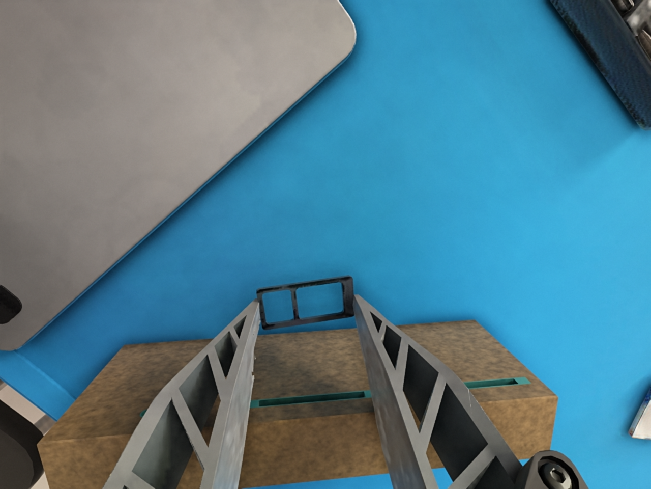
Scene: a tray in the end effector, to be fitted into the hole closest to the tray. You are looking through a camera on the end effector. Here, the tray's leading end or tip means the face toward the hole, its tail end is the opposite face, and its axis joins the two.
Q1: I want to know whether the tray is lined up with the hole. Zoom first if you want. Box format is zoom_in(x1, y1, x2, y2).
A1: zoom_in(210, 240, 390, 420)
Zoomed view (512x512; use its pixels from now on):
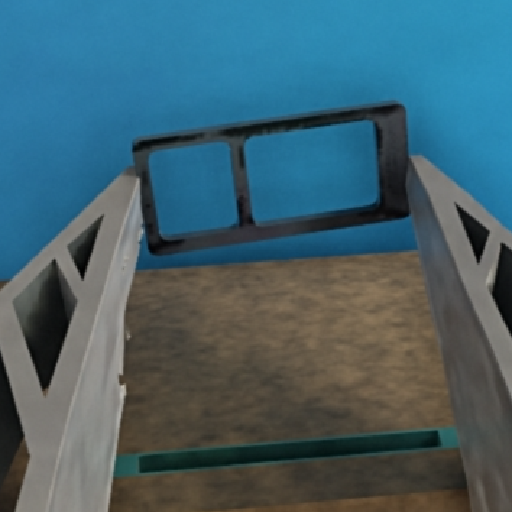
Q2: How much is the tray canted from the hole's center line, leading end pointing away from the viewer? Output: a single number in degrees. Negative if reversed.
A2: 1
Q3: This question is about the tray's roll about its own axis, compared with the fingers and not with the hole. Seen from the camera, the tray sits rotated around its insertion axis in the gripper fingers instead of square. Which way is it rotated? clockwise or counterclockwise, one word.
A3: counterclockwise
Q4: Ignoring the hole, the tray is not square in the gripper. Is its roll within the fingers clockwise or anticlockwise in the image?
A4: Anticlockwise
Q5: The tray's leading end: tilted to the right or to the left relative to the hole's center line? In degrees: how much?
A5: 0°
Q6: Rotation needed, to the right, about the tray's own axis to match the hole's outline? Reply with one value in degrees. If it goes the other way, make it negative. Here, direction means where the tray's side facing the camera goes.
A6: -9
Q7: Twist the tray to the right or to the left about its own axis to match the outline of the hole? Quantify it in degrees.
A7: Left, 9°
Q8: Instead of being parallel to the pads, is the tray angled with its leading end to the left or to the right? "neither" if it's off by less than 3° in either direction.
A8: neither
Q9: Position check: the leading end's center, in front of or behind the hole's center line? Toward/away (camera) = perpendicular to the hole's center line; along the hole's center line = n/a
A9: Behind
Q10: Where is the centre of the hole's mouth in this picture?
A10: (290, 451)
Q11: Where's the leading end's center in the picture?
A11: (282, 234)
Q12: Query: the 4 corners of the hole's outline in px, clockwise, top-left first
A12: (138, 455), (437, 429), (442, 446), (136, 473)
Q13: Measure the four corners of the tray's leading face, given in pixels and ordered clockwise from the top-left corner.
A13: (147, 252), (407, 212), (411, 217), (148, 257)
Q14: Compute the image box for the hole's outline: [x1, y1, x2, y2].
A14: [136, 429, 442, 473]
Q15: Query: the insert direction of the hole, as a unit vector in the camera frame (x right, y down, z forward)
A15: [0.03, 0.97, 0.26]
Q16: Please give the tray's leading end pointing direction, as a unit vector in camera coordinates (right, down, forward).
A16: [0.04, 0.96, 0.27]
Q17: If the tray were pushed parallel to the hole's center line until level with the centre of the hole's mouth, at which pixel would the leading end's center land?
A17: (289, 376)
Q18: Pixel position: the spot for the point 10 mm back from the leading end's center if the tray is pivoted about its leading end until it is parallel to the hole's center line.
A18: (278, 153)
